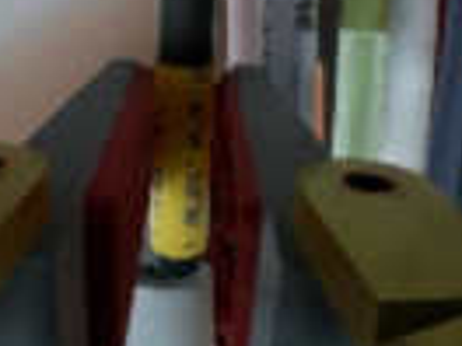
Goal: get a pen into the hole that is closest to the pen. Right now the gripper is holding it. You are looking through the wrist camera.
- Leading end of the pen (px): (177, 268)
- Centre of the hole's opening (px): (165, 271)
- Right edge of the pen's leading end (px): (201, 269)
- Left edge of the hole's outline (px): (136, 270)
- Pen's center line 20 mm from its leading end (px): (181, 173)
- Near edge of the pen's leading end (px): (177, 282)
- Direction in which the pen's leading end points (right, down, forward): [-0.04, 0.90, 0.43]
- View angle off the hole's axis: 71°
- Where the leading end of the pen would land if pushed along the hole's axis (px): (177, 275)
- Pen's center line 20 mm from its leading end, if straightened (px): (181, 164)
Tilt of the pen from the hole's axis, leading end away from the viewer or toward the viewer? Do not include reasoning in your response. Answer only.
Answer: Away
